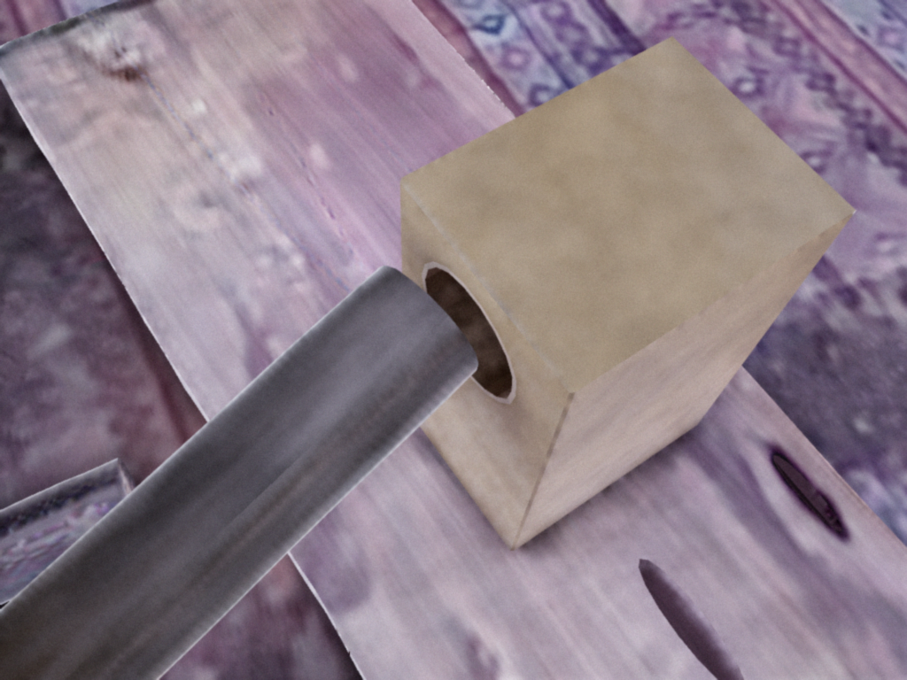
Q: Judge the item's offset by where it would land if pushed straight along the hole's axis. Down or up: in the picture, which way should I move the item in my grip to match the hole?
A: down
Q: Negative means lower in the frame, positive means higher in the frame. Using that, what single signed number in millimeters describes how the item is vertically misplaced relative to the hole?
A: +5.4 mm
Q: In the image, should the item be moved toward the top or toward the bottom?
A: Bottom
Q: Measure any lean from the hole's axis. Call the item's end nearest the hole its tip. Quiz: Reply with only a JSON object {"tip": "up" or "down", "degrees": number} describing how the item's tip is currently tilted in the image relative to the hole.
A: {"tip": "up", "degrees": 13}
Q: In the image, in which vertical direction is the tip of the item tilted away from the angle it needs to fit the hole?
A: Up
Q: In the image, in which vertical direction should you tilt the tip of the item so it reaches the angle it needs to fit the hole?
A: Down
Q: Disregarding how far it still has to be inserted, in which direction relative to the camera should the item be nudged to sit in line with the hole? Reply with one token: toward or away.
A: away
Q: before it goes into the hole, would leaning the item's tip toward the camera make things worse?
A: yes
